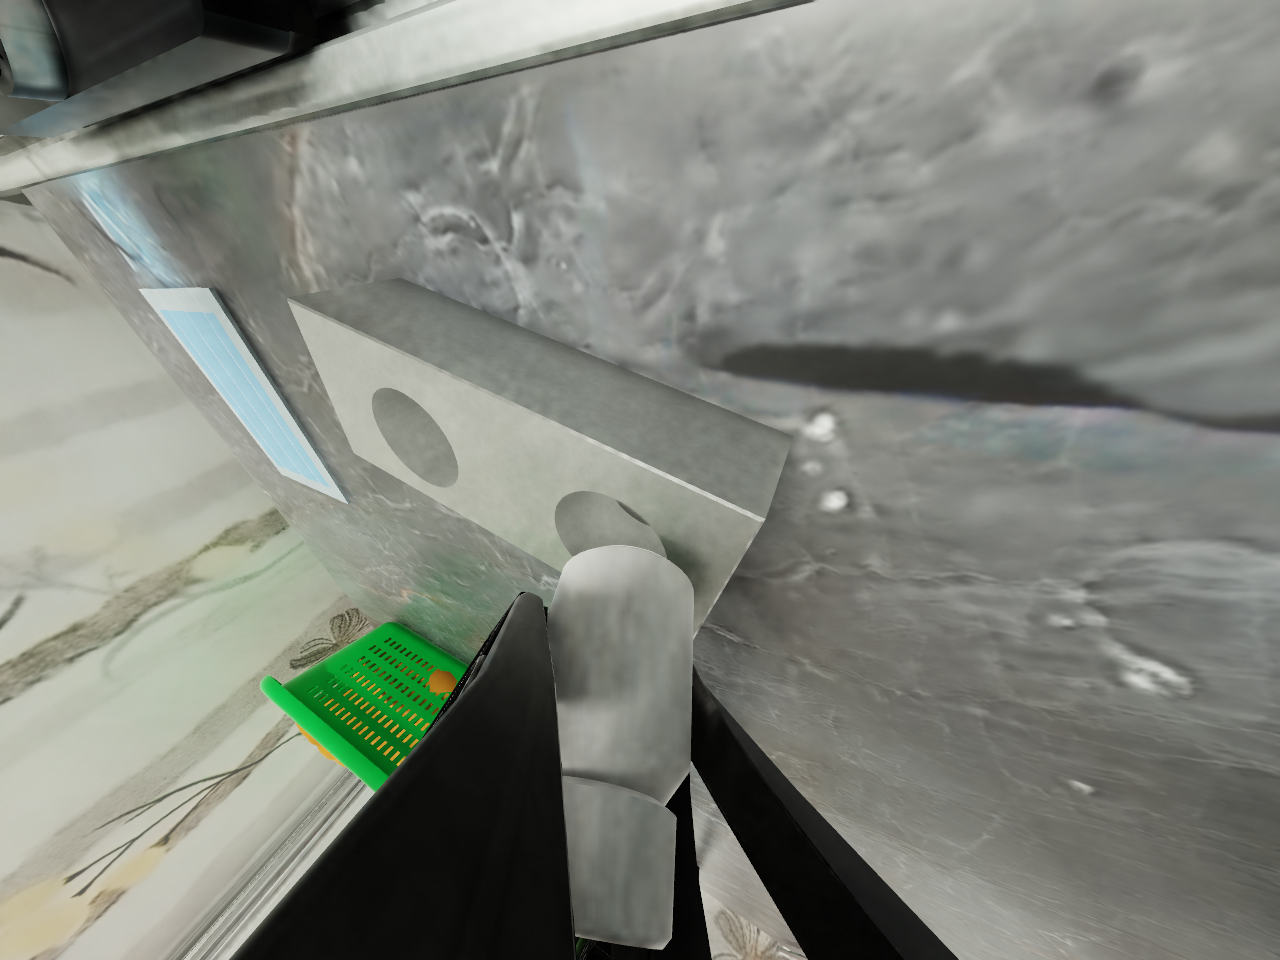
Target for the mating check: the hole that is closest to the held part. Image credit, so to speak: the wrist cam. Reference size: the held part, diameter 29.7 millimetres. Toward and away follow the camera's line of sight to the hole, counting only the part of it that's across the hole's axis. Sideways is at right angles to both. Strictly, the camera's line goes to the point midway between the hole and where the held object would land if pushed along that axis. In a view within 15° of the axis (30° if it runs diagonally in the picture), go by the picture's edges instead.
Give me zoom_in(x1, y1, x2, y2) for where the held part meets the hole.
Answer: zoom_in(270, 390, 840, 960)
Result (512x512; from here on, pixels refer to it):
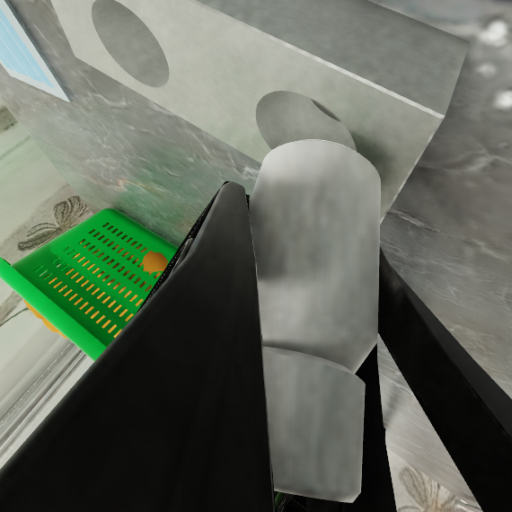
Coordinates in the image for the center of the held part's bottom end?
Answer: (321, 172)
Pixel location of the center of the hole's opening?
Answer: (303, 138)
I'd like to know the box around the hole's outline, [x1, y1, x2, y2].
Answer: [255, 90, 357, 180]
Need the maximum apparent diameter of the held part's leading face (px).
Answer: 114
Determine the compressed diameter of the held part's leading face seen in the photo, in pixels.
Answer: 66
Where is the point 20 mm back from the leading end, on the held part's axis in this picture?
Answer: (307, 254)
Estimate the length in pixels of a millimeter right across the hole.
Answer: 3.6
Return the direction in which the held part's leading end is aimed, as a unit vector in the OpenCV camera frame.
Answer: [0.13, -0.64, 0.75]
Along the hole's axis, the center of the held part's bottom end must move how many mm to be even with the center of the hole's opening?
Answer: 6.9 mm
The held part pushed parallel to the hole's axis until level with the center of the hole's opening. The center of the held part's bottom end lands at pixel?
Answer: (333, 153)
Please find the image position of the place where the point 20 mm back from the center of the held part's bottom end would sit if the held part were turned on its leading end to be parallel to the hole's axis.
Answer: (277, 242)
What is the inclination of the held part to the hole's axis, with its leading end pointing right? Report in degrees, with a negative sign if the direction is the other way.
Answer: -19
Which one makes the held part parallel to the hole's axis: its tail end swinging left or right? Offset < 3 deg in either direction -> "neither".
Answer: Left
